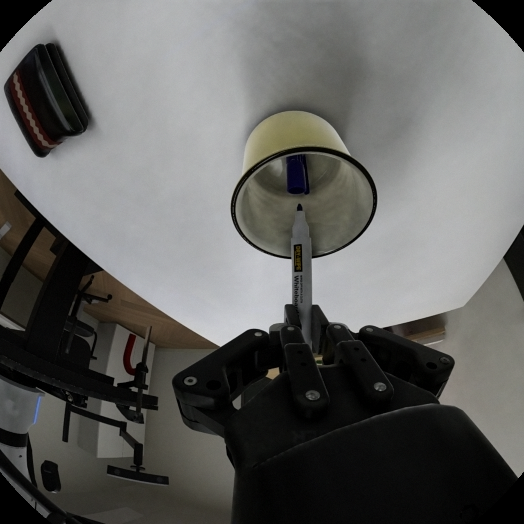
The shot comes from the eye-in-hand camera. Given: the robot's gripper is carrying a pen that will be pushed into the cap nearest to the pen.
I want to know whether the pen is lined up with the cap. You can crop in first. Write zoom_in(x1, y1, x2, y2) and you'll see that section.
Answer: zoom_in(240, 170, 340, 270)
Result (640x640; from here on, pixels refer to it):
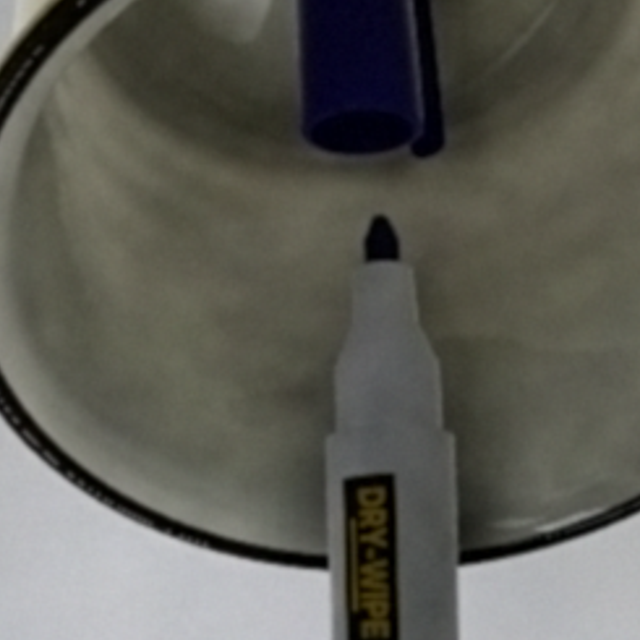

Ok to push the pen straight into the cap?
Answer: Yes. It's lined up and straight, so push it straight in.

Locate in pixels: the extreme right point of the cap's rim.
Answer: (414, 129)

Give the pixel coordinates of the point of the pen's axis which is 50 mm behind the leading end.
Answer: (394, 620)

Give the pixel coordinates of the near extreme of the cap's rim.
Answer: (360, 110)

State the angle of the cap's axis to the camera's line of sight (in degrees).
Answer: 65 degrees

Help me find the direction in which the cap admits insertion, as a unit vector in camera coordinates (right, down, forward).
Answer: [-0.01, -0.99, 0.12]

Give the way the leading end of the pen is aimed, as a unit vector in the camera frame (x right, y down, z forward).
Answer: [0.00, -0.99, 0.13]

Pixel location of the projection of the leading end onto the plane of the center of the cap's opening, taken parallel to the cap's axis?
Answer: (374, 126)
